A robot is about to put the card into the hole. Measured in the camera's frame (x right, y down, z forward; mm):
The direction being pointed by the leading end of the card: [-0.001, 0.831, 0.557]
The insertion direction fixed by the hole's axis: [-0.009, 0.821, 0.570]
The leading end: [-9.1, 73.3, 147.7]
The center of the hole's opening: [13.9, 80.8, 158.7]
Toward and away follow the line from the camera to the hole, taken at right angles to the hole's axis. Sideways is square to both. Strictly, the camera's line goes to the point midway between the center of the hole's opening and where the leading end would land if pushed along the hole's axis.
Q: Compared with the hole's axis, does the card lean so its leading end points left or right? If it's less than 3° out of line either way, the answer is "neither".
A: neither
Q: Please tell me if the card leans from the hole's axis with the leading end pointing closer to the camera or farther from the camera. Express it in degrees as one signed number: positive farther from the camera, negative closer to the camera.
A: -1
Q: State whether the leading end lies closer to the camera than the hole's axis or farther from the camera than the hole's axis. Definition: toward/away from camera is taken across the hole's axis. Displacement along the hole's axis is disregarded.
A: closer
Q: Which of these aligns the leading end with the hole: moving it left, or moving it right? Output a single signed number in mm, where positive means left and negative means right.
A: -22.9
